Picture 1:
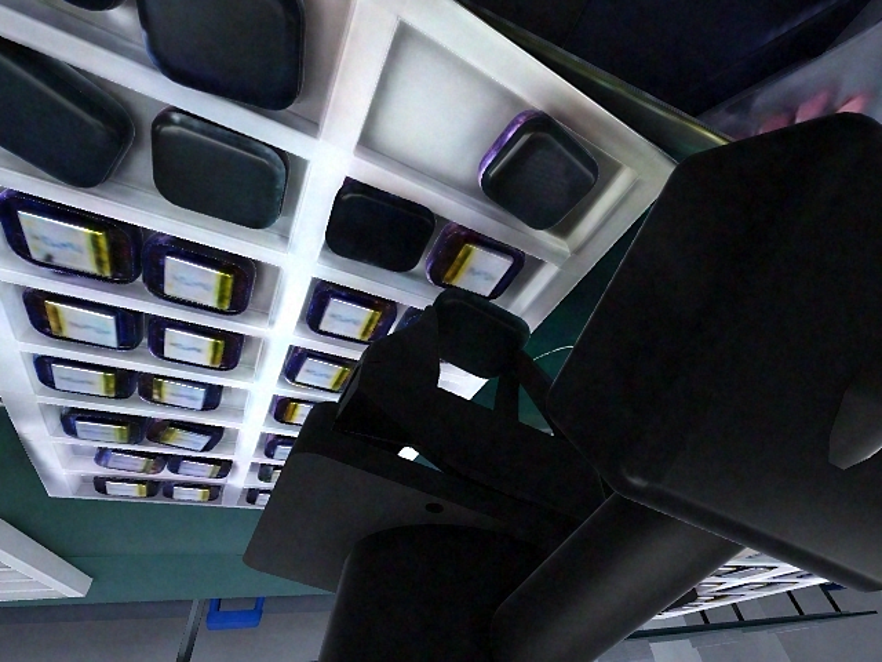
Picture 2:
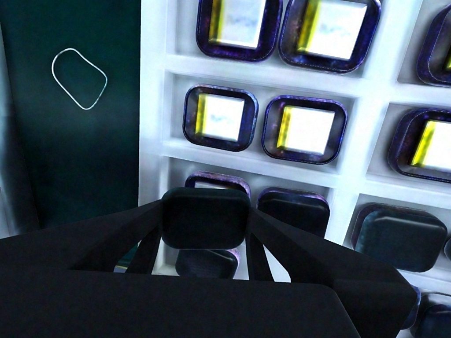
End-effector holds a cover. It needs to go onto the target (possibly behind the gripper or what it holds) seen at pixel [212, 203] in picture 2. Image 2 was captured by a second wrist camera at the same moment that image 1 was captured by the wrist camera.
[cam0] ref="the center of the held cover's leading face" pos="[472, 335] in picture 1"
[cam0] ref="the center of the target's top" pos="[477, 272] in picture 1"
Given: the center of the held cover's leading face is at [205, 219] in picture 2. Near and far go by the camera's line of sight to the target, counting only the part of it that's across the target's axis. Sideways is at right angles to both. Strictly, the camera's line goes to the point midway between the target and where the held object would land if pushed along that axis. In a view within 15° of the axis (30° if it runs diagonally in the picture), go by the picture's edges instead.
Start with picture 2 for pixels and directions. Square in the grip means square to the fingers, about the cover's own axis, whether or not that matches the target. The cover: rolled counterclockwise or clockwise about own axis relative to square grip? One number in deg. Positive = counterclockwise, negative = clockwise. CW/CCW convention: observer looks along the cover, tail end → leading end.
0.8

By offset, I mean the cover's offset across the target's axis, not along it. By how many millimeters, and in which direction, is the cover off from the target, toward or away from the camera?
10.0 mm toward the camera

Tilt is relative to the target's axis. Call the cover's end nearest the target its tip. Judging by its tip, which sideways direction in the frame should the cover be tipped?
Right

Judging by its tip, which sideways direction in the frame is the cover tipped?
Left
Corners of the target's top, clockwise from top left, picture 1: [465, 242], [515, 261], [487, 298], [440, 282]
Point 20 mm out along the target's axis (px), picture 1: [484, 298]
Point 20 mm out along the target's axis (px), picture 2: [204, 216]
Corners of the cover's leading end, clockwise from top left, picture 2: [160, 185], [253, 189], [243, 248], [160, 247]
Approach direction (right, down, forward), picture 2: [0.20, -0.28, 0.94]
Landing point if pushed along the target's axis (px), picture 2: [221, 192]
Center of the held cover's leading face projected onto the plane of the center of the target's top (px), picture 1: [461, 282]
